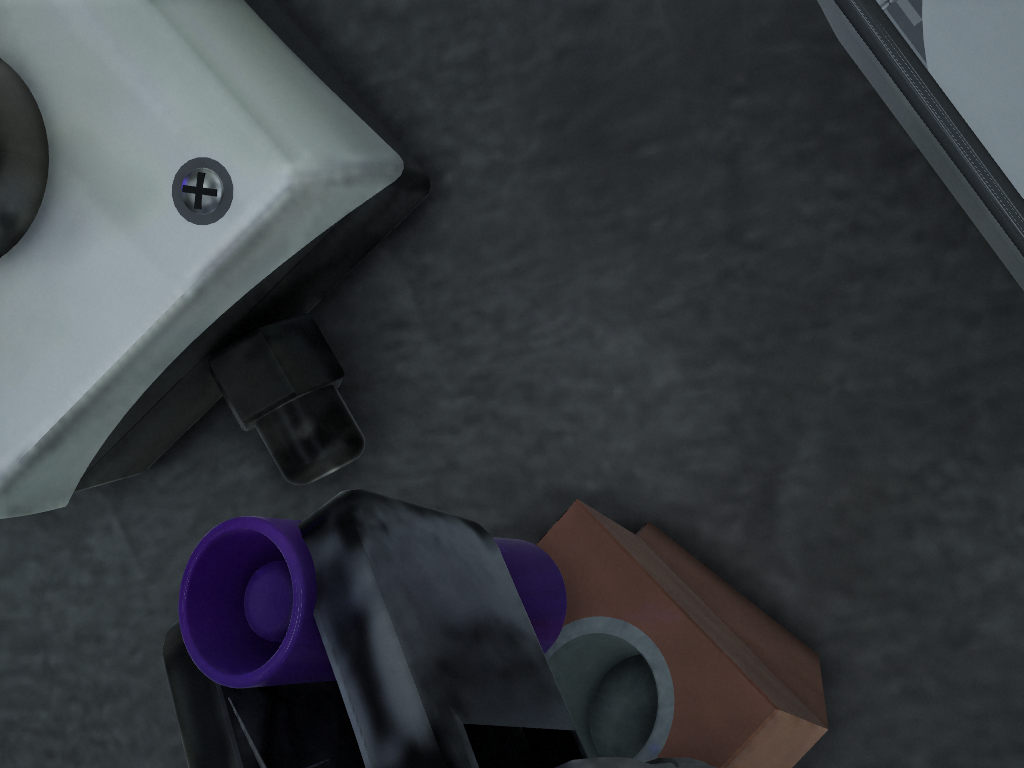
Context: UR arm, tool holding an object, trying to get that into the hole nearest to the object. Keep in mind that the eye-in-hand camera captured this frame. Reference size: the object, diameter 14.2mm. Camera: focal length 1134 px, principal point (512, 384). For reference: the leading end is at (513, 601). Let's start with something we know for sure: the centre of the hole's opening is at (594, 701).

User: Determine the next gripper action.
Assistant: Swing the object's tail end 11° up in the image, pivoting on its leading end. Move the object 8.1 mm down in the image and 1.7 mm toward the camera. Then guide it straight in.

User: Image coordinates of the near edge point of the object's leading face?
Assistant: (566, 618)

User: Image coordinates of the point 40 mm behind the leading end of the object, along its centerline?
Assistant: (275, 601)

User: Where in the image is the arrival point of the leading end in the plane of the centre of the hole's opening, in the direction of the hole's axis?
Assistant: (601, 637)
